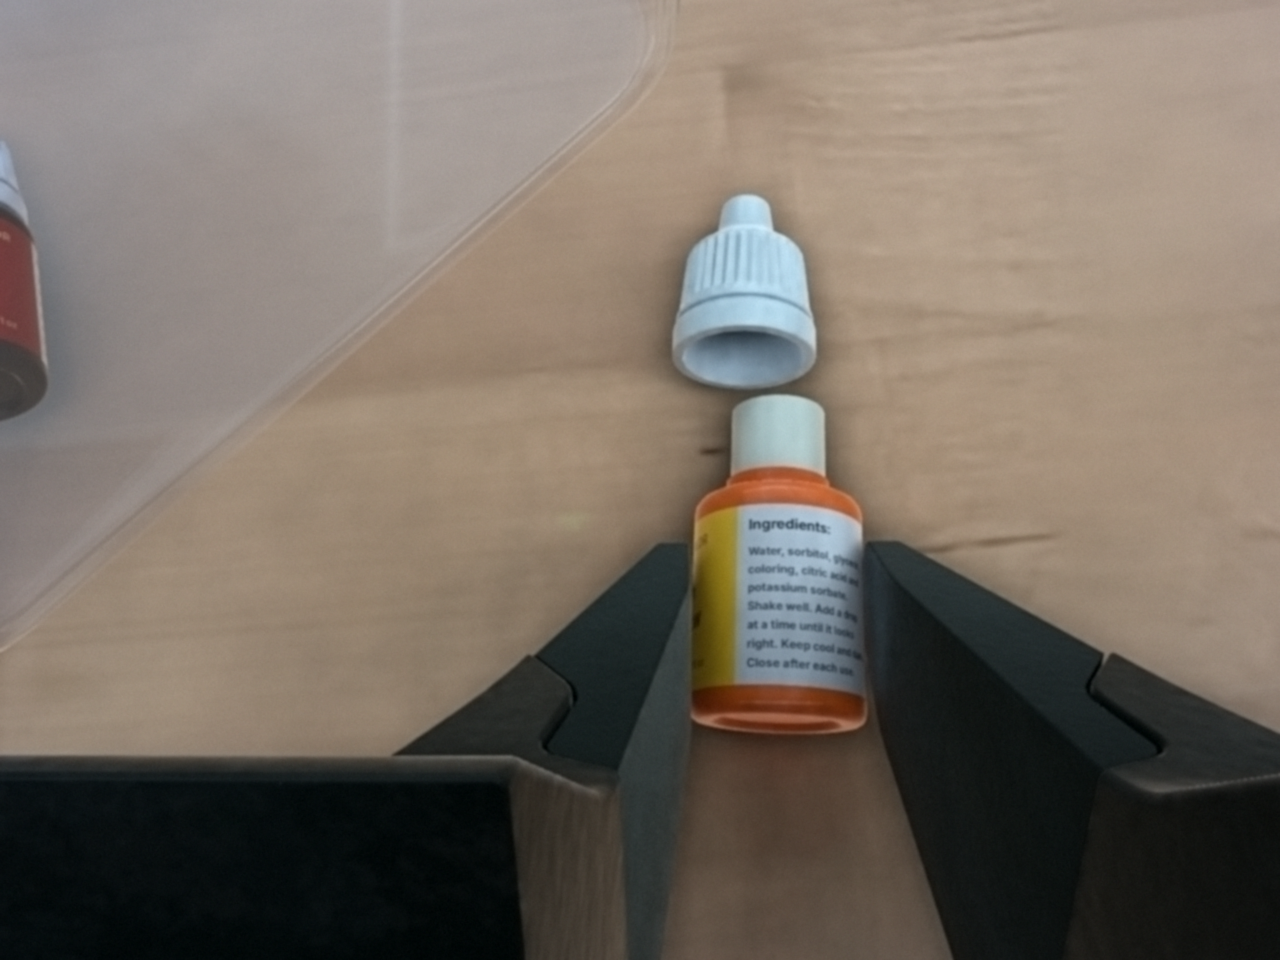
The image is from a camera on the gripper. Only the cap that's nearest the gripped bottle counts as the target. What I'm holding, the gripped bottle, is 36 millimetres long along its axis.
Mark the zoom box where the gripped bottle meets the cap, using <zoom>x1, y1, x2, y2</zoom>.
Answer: <zoom>570, 210, 1070, 710</zoom>
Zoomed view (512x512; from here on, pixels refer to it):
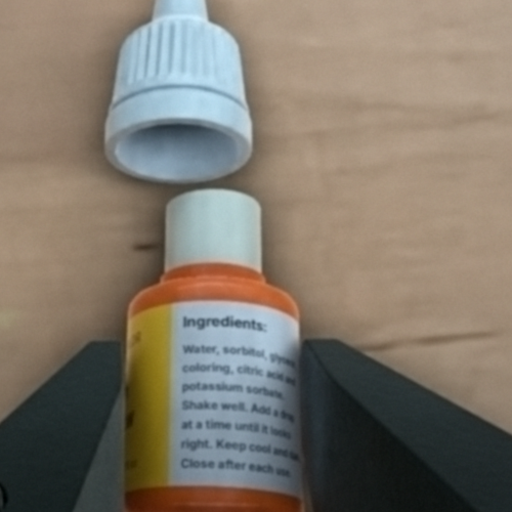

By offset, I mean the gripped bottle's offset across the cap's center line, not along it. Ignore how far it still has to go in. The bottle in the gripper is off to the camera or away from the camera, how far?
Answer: Away from the camera, 1.6 mm.

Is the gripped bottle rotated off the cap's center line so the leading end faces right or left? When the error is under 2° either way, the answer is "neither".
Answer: neither

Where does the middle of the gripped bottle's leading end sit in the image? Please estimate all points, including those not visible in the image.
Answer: (212, 209)

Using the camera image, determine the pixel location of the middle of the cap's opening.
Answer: (177, 153)

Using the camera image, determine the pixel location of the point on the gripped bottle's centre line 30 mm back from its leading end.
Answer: (211, 468)

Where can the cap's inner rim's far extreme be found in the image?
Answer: (178, 179)

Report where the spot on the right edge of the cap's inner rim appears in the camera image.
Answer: (240, 152)

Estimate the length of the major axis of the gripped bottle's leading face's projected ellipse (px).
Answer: 94 px

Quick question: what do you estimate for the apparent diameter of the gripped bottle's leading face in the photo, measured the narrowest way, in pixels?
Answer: 38 px

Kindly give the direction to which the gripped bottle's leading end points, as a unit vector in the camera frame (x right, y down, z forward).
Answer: [0.05, -0.94, 0.35]

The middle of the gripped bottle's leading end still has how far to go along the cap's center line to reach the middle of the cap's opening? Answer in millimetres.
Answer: 6.5 mm

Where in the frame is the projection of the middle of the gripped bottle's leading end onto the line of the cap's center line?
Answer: (176, 203)
